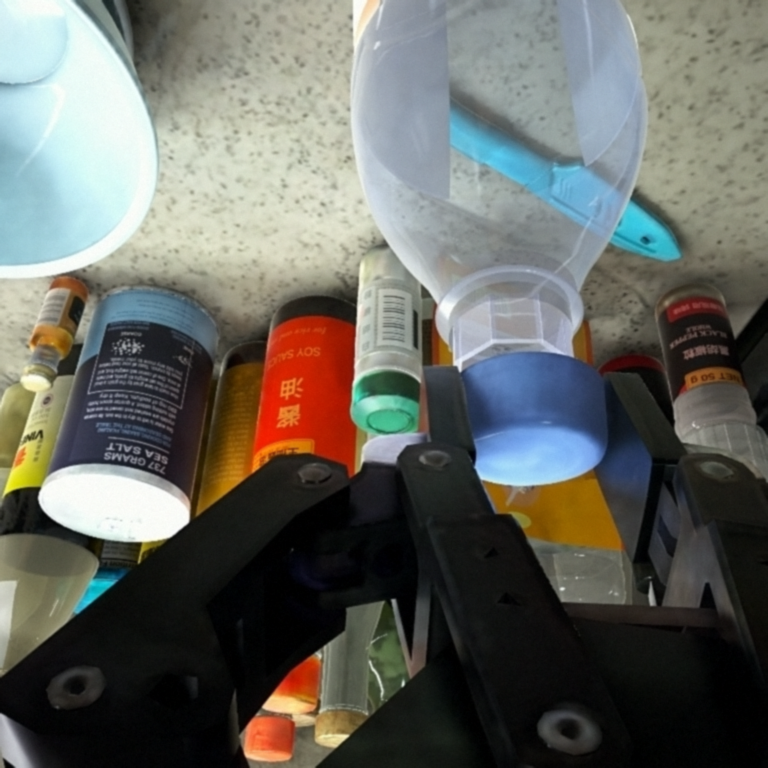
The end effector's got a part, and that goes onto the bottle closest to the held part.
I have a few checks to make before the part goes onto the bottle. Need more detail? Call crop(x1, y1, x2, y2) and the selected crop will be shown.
crop(430, 260, 660, 490)
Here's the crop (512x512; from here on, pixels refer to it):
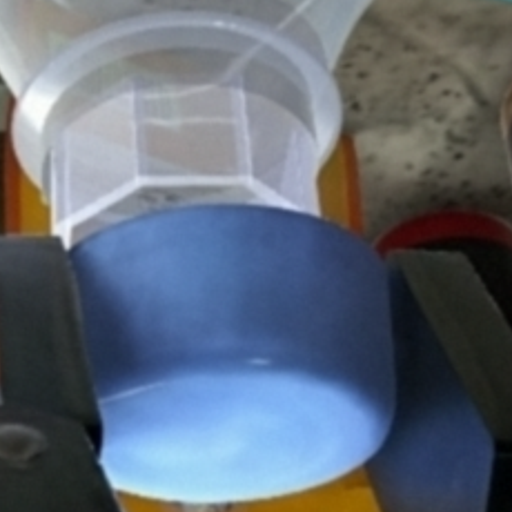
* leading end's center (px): [211, 292]
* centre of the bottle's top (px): [183, 256]
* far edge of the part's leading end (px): [216, 369]
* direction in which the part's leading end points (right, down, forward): [0.03, -0.87, 0.50]
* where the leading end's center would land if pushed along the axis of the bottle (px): [207, 242]
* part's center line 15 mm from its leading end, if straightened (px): [223, 430]

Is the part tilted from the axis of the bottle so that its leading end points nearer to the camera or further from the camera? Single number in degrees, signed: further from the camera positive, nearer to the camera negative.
-5.4

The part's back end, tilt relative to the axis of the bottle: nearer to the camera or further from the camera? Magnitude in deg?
further, 5.4°

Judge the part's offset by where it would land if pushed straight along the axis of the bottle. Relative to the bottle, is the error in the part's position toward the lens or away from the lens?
Toward the lens

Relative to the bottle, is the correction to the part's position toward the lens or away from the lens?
Away from the lens
